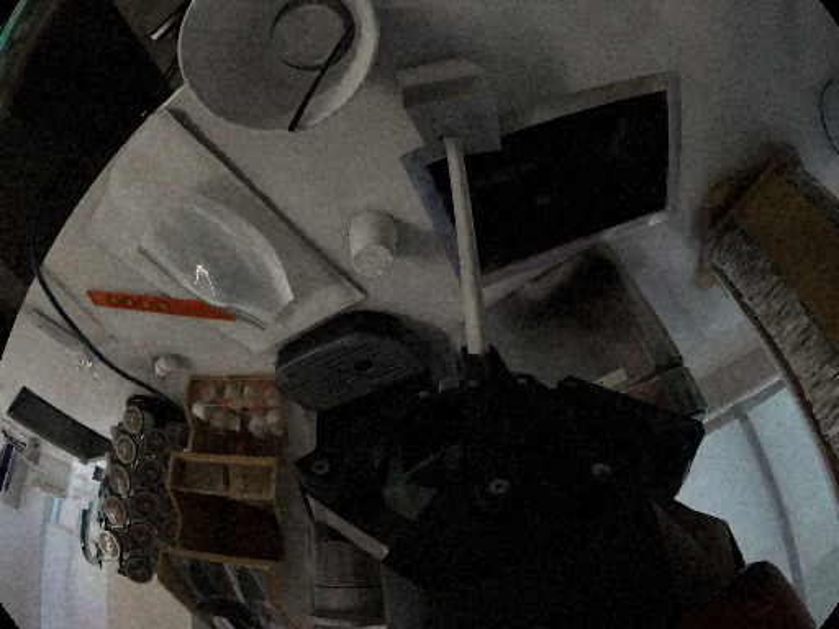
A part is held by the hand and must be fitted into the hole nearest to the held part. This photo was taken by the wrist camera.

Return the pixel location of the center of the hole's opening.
(442, 138)

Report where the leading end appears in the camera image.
(452, 137)

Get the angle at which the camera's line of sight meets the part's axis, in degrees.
41°

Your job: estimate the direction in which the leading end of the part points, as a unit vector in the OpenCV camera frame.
[-0.04, -0.93, 0.35]

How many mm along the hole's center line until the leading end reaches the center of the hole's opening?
2 mm

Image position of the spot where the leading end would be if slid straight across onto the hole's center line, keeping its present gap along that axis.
(443, 141)

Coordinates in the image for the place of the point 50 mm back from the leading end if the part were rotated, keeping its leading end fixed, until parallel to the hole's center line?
(460, 207)

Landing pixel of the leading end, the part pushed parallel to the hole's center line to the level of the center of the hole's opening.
(452, 134)

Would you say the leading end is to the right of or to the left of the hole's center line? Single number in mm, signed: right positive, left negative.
6

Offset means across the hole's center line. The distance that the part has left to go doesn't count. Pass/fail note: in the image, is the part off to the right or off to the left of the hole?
Off to the right

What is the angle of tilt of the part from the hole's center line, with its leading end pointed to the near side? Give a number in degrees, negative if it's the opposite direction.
-20

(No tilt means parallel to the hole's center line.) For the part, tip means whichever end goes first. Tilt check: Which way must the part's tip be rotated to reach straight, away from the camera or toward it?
The tip must be rotated 20° toward the camera.

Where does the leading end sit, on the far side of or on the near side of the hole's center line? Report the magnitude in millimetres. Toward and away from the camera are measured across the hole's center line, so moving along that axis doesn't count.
Can't tell exactly from this view: probably between 12 mm to the near side and 2 mm to the near side. I'd look again from closer, or from another side.
